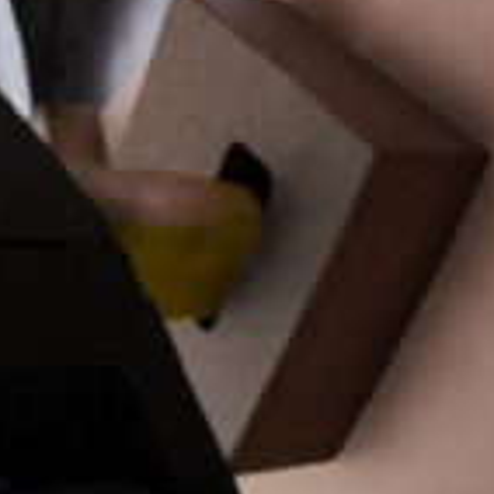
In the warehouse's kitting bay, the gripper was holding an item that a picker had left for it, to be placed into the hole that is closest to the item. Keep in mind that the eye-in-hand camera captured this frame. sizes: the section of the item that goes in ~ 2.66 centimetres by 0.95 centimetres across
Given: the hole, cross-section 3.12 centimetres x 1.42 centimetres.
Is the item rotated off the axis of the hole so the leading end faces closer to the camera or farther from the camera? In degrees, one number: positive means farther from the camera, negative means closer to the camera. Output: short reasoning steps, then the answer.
Leading end at (234, 252)
10 mm back along its center line: (179, 252)
If it were straight, that would be at (181, 251)
The difference has a component of 2.0 px farther from the camera
At about 3.57 px/mm, that's 2.0 / 3.57 = 0.6 mm
Its back end leans asin(0.6 / 10) = 3° that way, so its leading end points closer to the camera
Final answer: -3
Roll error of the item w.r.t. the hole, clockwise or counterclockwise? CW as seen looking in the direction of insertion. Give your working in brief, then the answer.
Across its leading end, its midline runs from (208, 302) to (260, 197)
Matched to the hole, that would run from (212, 307) to (256, 192)
So it's rolled about 7° clockwise
Final answer: Clockwise
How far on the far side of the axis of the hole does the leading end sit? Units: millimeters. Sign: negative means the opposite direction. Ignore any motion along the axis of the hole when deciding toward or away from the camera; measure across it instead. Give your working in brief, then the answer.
Leading end at (234, 252), hole at (221, 237)
Gap along the axis ≈ 0.8 mm
Pushed straight in, it lands at (237, 252)
Its miss has a component of 17.0 px closer to the camera
Scale that way ≈ 3.64 px/mm
Offset = 17.0 / 3.64 = 4.7 mm
Final answer: -4.7
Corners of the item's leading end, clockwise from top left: (248, 180), (272, 215), (218, 320), (198, 284)
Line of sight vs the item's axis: 57°
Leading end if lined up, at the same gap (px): (217, 237)
